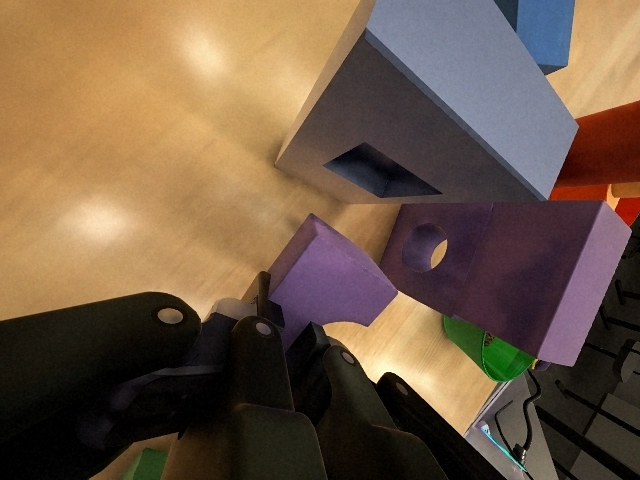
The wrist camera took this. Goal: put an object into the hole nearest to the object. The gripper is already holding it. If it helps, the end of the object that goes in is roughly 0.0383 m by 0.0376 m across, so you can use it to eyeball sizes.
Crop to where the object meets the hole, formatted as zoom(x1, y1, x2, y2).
zoom(180, 110, 510, 440)
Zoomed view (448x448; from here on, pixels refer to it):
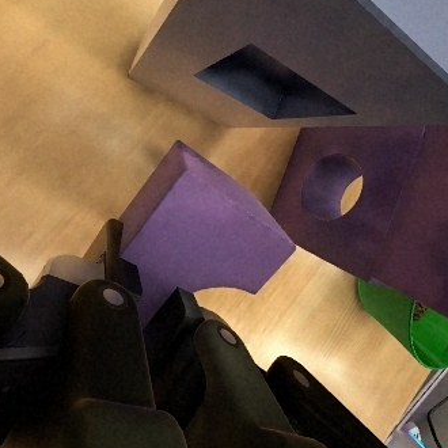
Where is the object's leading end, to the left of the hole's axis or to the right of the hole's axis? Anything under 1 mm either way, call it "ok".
ok
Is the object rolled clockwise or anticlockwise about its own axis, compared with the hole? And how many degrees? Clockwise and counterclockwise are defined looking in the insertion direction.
8.1° anticlockwise
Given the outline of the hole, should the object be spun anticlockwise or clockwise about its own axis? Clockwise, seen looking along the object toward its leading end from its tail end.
clockwise
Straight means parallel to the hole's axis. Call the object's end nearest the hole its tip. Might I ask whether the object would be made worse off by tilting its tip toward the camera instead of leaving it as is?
Yes
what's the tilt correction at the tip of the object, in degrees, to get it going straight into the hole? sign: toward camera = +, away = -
-7.9°
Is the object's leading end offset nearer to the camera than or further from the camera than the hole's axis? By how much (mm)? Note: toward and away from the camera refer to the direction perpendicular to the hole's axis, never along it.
3.0 mm nearer
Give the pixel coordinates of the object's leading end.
x=229, y=183
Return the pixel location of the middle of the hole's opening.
x=264, y=92
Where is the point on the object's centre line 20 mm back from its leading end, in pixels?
x=191, y=231
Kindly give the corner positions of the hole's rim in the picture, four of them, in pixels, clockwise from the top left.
x=192, y=75, x=251, y=42, x=358, y=114, x=271, y=119
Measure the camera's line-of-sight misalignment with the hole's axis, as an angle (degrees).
70.0
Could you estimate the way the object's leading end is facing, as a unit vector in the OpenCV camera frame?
[0.60, -0.78, -0.19]
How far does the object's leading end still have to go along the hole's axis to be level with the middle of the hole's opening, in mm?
31.4 mm
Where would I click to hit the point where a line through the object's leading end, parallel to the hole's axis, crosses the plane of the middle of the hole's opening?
x=267, y=89
